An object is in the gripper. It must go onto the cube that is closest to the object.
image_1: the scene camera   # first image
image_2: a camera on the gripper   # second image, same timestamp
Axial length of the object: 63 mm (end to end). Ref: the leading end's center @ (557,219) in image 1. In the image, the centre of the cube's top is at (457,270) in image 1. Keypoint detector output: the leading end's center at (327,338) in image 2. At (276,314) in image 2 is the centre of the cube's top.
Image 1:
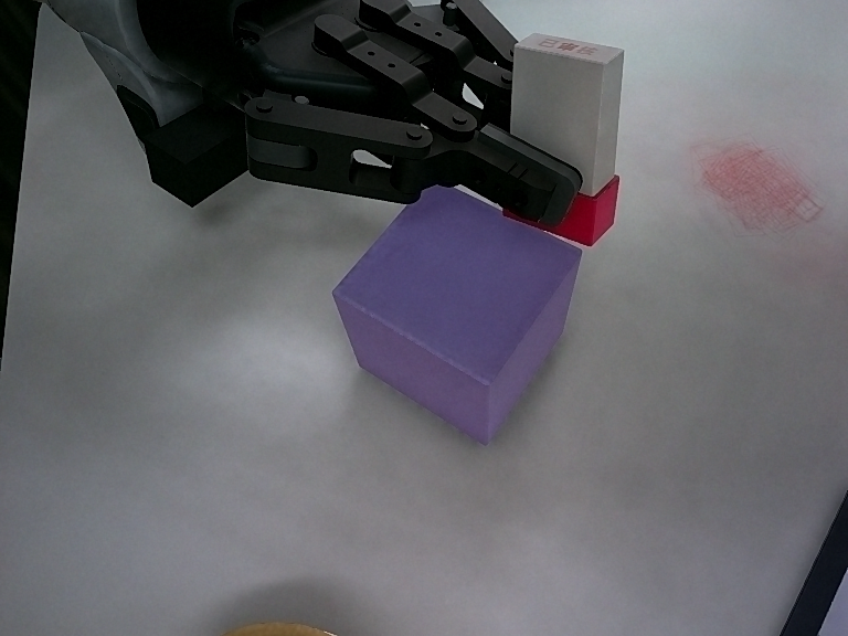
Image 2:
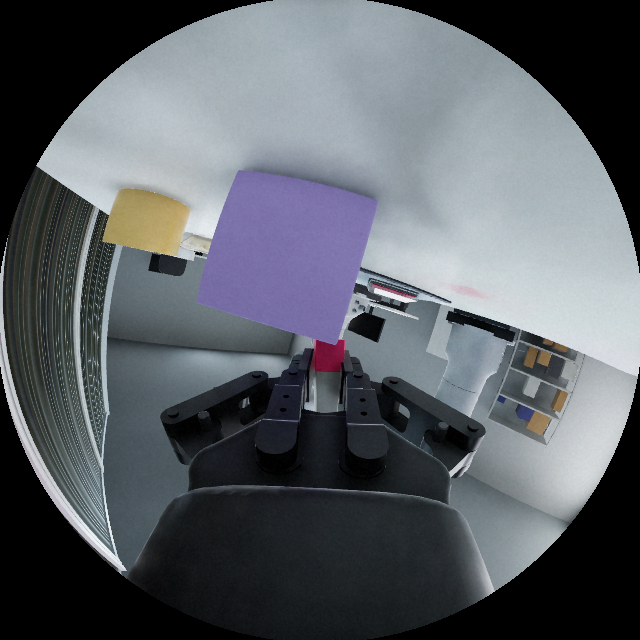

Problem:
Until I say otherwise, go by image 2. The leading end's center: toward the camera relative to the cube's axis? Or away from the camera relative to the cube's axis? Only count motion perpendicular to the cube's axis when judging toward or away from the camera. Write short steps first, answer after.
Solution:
Image 2: leading end at (327,338), cube at (276,314)
Image 1: leading end at (557,219), cube at (457,270)
Let g be the gap along the axis, d the offset away from image 2's camera, and s the offset to the right in image 2
s ≈ 34.4 mm
In image 2 it looks 6.7 mm out along the axis: 0.99 g - 0.15 d + 0.02 s = 6.7
In image 1 it looks 37.8 mm across the axis (right is positive): 0.79 d + 0.61 s = 37.8
Solving: g = 9.3 mm, d = 21.3 mm
So: away

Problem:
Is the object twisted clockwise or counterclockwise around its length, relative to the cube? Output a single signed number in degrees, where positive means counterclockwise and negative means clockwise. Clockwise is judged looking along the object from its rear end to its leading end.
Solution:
-3

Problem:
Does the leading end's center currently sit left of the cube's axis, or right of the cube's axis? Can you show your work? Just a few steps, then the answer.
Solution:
Leading end at (327,338), cube at (276,314)
Gap along the axis ≈ 9.3 mm
Pushed straight on, it lands at (331,325)
Its miss has a component of 55.4 px right
Scale that way ≈ 1.61 px/mm
Offset = 55.4 / 1.61 = 34.4 mm
So: right

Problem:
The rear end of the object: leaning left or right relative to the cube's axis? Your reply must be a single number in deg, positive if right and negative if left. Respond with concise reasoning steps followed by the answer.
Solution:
Leading end at (327,338)
50 mm back along its center line: (324,409)
If it were straight, that would be at (307,401)
The difference has a component of 16.2 px right
At about 1.38 px/mm, that's 16.2 / 1.38 = 11.7 mm
Its rear end leans asin(11.7 / 50) = 14° that way, so its leading end points left
So: 14

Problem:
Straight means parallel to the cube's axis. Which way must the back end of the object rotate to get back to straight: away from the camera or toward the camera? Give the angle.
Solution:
Away from the camera, 12°

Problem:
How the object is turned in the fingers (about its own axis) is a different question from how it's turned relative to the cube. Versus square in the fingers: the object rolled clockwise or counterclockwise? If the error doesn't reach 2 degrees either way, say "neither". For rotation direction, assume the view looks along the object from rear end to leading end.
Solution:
clockwise
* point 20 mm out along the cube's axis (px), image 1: (455,239)
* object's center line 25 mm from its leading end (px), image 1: (560,158)
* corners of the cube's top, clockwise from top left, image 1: (431,174), (584,249), (488,387), (329,292)
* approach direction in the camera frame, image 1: [0.07, 0.49, 0.87]
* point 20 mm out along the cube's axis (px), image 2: (268,347)
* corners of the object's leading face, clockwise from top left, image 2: (313,337), (336,338), (345,339), (316,338)
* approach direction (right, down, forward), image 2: [0.28, -0.95, -0.12]
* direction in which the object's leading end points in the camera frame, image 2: [0.04, -1.00, 0.07]
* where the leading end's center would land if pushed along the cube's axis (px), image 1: (554,234)

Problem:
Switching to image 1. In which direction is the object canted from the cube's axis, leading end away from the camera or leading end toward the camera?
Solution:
toward

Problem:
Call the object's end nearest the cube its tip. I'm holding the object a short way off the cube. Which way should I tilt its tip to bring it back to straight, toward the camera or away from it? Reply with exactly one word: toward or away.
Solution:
away
